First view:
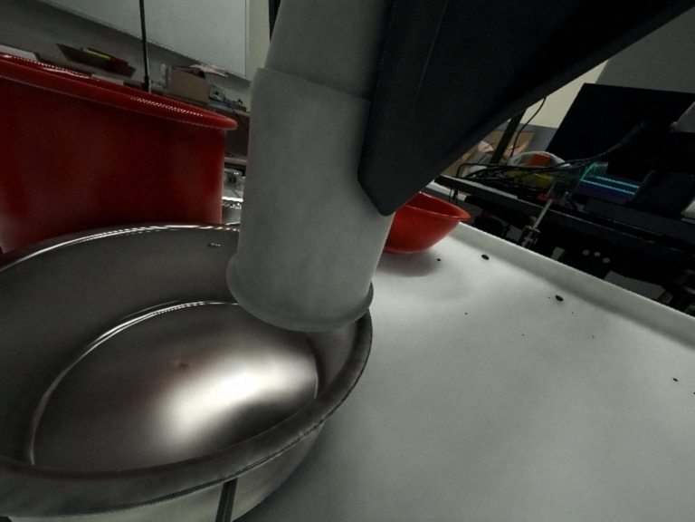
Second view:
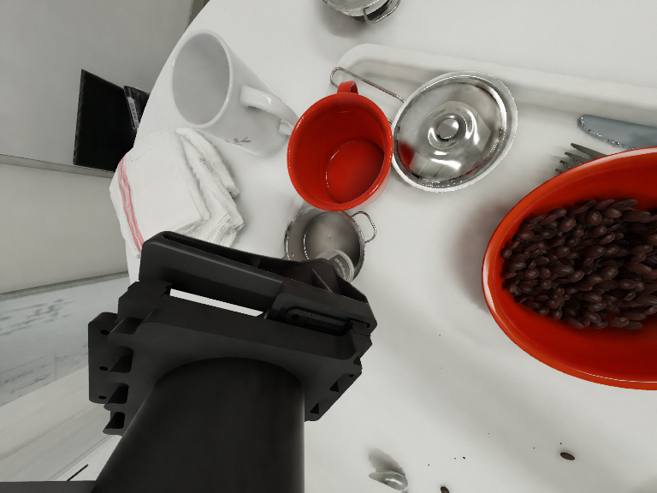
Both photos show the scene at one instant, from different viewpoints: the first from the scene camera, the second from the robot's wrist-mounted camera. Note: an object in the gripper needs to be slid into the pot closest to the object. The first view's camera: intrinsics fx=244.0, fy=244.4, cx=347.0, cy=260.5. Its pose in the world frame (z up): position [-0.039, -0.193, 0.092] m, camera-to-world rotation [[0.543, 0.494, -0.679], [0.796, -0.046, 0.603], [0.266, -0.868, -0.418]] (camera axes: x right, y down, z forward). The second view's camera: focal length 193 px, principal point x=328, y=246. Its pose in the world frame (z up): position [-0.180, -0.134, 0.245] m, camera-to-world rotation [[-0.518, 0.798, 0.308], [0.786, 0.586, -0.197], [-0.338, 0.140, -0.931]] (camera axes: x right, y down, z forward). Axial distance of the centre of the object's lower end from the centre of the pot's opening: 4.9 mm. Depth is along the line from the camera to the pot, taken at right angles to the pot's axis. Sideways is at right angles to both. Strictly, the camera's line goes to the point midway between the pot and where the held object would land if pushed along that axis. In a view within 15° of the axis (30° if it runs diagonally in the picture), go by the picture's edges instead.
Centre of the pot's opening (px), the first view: x=213, y=286
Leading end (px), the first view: x=304, y=278
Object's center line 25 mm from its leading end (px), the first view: x=320, y=207
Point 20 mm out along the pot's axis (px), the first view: x=216, y=222
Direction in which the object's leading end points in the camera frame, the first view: [-0.27, 0.82, 0.50]
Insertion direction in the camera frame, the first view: [-0.27, 0.87, 0.42]
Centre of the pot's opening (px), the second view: x=321, y=249
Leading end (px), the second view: x=334, y=268
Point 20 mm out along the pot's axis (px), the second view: x=314, y=252
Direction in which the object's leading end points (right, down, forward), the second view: [0.42, -0.18, 0.89]
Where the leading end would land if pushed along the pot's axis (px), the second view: x=335, y=267
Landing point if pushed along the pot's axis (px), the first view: x=301, y=290

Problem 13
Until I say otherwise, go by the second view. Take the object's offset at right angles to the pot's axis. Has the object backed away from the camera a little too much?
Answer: No

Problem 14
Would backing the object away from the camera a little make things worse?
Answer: No

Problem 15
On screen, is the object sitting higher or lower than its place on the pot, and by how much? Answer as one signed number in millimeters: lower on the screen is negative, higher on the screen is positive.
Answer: -26 mm

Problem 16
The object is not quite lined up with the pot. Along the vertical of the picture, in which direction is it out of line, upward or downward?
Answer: Downward

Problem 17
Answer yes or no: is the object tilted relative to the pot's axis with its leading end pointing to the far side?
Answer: No

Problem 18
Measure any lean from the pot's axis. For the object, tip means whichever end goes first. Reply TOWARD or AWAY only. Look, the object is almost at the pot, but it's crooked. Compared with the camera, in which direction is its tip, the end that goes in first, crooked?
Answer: TOWARD

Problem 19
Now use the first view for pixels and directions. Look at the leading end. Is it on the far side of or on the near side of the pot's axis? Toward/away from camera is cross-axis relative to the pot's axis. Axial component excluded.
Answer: Far side

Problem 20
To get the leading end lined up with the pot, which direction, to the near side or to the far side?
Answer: Near side

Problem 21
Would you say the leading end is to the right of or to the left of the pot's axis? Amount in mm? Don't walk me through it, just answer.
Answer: 26 mm right

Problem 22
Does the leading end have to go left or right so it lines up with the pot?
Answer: Left
